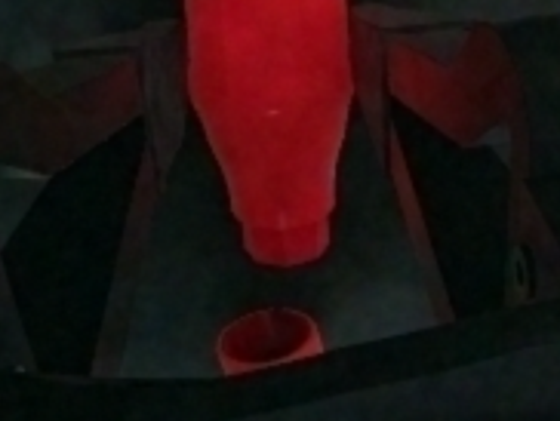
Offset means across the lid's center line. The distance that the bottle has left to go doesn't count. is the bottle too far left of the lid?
no
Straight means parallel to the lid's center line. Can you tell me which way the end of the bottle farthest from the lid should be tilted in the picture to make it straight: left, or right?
Left
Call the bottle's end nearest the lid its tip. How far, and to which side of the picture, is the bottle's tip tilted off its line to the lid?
8° to the left
